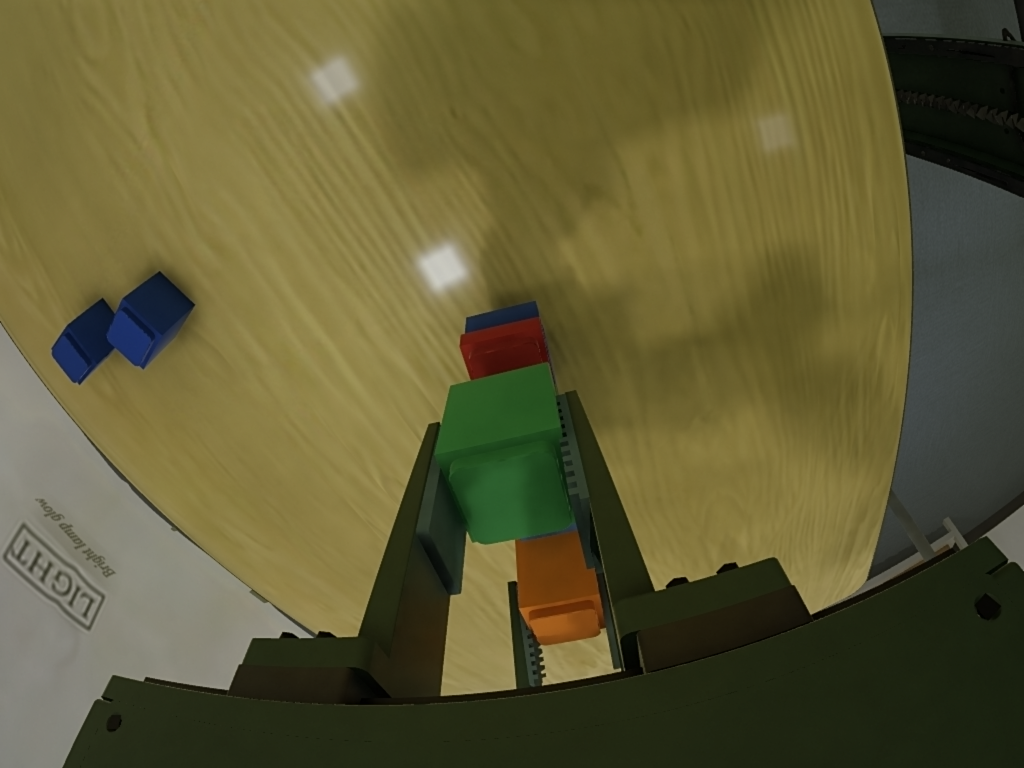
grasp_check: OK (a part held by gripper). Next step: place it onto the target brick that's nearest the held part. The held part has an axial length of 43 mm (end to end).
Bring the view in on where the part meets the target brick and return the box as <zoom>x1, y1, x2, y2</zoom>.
<zoom>330, 240, 650, 560</zoom>
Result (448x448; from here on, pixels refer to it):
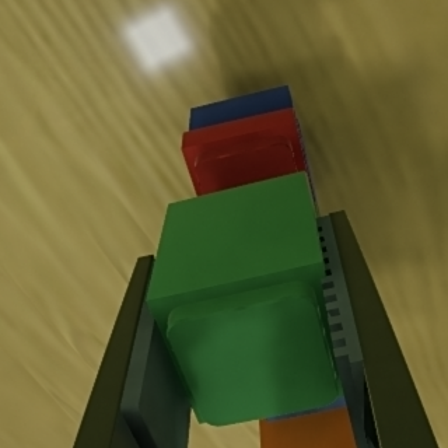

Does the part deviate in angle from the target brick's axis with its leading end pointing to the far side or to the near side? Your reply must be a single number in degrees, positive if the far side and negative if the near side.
7

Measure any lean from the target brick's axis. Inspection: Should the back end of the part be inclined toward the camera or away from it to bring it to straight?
The back end should be inclined 7° away from the camera.

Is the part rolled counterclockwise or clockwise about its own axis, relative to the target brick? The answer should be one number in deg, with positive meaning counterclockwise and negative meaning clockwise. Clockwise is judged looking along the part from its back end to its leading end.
1

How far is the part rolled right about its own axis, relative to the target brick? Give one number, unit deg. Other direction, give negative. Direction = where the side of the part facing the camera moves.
-1

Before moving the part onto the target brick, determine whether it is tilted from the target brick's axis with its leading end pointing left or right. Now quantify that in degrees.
right, 1°

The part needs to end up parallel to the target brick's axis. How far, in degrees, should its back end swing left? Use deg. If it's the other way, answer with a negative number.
-1

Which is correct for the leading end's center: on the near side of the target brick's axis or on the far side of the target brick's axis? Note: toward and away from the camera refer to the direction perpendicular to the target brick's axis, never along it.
near side

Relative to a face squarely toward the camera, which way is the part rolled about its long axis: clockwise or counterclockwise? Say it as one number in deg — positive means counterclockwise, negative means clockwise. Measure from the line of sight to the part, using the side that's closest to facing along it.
14

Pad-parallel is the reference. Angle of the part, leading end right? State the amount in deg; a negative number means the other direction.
0

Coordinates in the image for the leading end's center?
(253,247)

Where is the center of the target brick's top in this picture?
(251,193)

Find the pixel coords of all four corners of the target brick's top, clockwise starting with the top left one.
(190,162), (290,140), (309,222), (217,241)

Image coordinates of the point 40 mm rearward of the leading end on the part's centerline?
(255,356)

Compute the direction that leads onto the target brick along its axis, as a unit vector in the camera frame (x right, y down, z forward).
[-0.04, -0.55, 0.83]

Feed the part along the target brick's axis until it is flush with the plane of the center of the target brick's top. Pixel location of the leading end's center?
(249,178)

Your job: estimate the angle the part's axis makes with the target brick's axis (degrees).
8°
